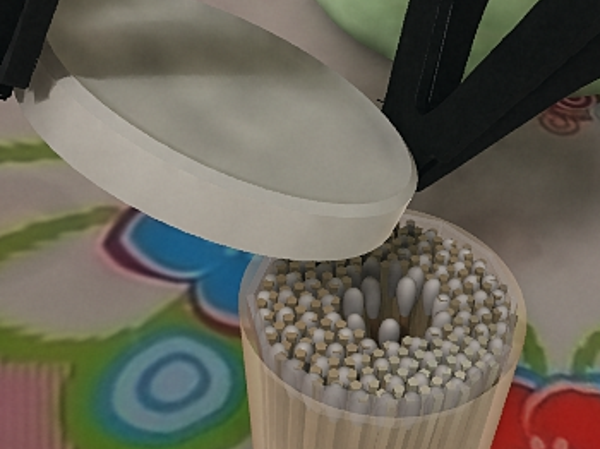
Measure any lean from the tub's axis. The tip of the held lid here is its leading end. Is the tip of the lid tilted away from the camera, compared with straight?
No

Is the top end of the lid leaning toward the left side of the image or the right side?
Right side

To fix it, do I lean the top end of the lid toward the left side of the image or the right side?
Left side

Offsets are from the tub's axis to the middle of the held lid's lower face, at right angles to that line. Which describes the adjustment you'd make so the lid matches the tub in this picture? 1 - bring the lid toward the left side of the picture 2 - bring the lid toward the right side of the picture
2

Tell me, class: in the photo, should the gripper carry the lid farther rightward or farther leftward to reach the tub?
It should carry it farther rightward.

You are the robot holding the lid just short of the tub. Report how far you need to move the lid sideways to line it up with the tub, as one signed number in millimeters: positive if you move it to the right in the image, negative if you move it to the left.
+26.0 mm
